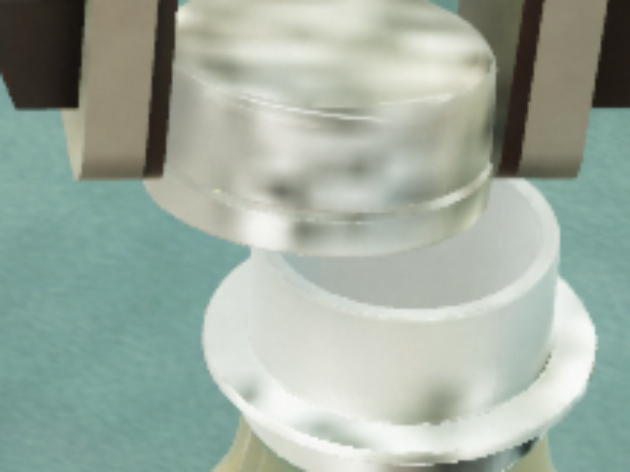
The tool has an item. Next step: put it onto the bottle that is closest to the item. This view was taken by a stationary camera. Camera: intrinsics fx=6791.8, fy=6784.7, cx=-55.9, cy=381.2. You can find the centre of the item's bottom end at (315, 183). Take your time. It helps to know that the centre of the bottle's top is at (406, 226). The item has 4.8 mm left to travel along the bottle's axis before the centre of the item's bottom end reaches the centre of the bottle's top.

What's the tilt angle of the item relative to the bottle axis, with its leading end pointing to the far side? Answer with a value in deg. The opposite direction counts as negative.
-10.2
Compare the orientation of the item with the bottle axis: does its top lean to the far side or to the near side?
Far side
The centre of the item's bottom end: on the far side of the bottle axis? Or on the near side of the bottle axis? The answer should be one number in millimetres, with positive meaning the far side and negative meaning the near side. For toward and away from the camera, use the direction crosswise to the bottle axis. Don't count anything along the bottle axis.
-1.3
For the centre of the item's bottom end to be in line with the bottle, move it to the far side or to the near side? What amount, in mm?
Far side, 1.3 mm
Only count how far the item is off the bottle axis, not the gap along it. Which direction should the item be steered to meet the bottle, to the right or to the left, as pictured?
It should be steered to the right.
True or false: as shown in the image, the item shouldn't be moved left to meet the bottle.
True
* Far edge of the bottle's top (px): (409, 138)
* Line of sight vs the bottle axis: 54.7°
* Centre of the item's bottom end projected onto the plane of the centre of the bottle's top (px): (313, 232)
